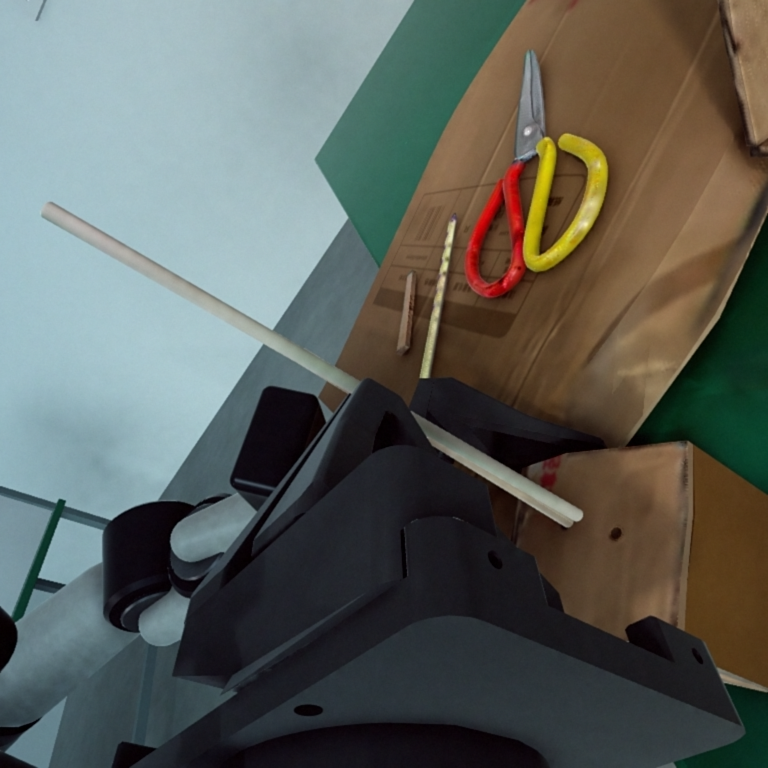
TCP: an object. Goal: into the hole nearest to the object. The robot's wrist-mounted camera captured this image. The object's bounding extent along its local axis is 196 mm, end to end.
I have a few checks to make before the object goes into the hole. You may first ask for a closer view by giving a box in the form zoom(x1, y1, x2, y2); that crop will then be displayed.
zoom(510, 450, 640, 580)
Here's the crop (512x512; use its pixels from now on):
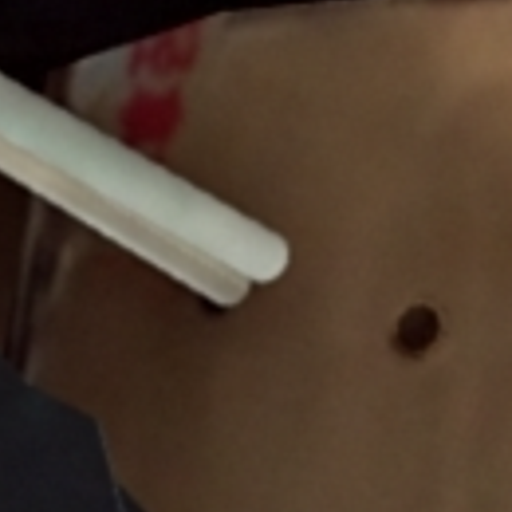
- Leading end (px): (271, 260)
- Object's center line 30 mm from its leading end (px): (56, 136)
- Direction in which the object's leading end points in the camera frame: [0.78, 0.47, 0.41]
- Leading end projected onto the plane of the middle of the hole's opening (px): (342, 296)
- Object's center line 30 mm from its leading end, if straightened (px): (61, 154)
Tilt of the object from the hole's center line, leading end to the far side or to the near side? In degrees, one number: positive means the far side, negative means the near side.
-3
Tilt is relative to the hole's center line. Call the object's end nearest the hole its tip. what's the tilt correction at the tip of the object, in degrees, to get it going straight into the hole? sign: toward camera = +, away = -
-3°
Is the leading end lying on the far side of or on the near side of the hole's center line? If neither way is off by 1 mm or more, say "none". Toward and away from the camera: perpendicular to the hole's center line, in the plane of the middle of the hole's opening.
Far side
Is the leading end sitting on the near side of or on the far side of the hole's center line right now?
Far side
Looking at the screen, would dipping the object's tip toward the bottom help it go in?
No
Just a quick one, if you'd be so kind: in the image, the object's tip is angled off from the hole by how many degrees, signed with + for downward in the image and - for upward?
+2°
